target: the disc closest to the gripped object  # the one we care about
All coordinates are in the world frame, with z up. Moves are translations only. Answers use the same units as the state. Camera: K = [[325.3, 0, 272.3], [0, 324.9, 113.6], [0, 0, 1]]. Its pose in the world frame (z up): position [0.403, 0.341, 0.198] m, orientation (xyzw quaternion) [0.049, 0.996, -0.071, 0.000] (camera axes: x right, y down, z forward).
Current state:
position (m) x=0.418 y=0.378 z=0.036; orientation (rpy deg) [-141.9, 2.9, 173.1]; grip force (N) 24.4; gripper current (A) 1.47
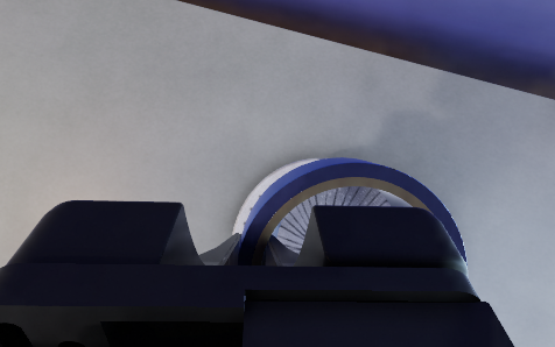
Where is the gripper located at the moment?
x=0.418 y=0.378 z=0.036

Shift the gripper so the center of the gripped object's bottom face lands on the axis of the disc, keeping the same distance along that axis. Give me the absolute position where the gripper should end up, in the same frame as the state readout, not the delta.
x=0.423 y=0.382 z=0.036
